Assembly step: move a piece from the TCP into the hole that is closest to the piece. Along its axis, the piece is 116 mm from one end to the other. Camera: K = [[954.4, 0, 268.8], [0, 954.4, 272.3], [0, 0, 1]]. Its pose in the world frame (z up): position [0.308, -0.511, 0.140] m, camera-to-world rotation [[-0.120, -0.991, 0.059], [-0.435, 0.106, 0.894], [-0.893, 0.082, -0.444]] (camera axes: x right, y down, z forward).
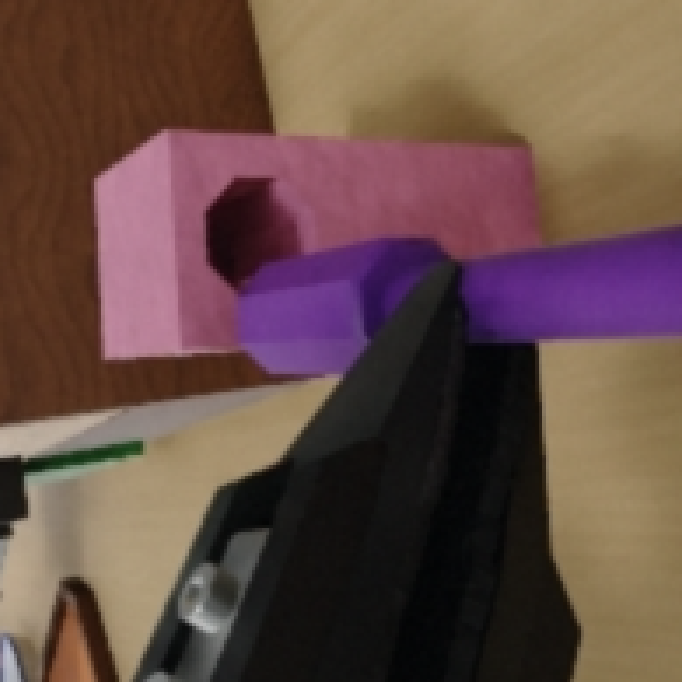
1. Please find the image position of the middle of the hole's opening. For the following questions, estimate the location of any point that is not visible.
(262, 237)
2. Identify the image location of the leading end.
(284, 318)
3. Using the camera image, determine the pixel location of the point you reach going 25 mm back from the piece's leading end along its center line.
(359, 311)
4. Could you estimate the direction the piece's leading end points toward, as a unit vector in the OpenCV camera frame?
[-0.41, 0.08, 0.91]
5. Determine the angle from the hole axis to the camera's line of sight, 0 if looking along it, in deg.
27
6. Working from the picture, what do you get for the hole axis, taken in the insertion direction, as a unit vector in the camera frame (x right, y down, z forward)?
[-0.43, 0.11, 0.89]
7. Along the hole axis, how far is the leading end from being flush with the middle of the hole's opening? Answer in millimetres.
10 mm
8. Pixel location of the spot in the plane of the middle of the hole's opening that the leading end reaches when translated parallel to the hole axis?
(259, 321)
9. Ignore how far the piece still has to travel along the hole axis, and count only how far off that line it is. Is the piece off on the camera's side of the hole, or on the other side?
the camera's side
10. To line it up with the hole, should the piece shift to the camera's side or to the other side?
the other side
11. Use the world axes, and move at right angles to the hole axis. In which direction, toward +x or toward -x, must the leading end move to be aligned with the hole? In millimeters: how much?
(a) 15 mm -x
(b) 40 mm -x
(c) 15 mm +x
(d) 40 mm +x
c
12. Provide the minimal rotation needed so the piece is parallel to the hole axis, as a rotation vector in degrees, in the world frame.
[2, 0, 1]
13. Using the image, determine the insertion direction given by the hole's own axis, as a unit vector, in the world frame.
[0.00, 1.00, 0.00]
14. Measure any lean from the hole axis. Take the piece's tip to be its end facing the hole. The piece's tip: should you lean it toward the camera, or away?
toward
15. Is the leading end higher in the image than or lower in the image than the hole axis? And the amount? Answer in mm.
14 mm lower
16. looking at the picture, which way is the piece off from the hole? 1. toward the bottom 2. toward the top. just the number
1
